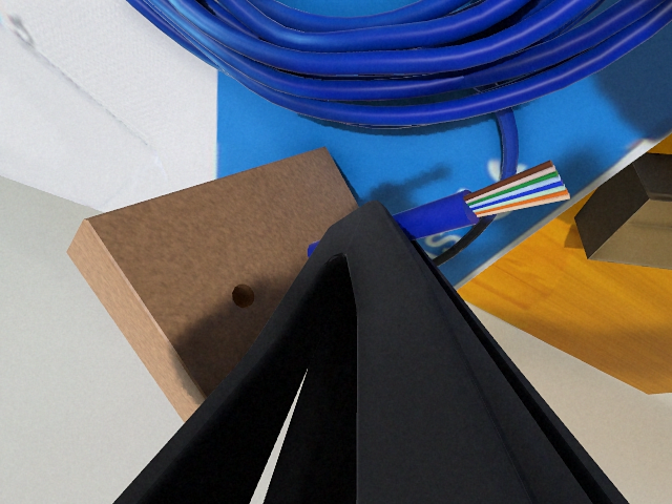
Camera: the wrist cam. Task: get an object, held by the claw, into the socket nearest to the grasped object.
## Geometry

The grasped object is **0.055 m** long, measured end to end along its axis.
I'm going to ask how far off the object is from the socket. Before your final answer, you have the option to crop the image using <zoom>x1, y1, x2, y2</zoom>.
<zoom>210, 200, 340, 330</zoom>
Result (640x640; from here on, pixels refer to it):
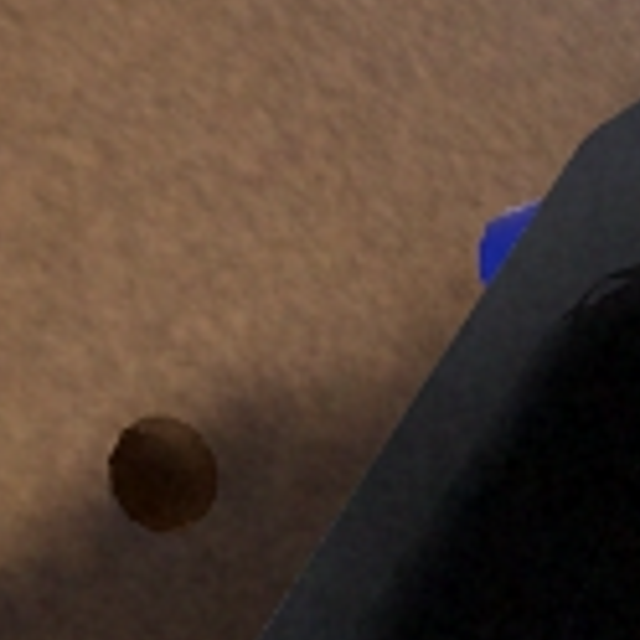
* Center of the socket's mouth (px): (164,474)
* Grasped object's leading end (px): (523,265)
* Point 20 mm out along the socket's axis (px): (342,398)
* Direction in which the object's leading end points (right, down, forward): [-0.66, 0.19, 0.72]
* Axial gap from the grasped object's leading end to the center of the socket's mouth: 34 mm
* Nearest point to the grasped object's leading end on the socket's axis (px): (505,328)
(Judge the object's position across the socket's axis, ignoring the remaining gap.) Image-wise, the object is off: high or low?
High
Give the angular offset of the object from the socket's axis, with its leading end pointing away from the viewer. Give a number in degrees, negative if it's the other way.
6
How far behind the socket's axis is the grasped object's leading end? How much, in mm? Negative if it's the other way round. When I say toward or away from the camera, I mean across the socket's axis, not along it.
3
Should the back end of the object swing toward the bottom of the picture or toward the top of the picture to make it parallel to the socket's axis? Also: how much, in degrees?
5° up
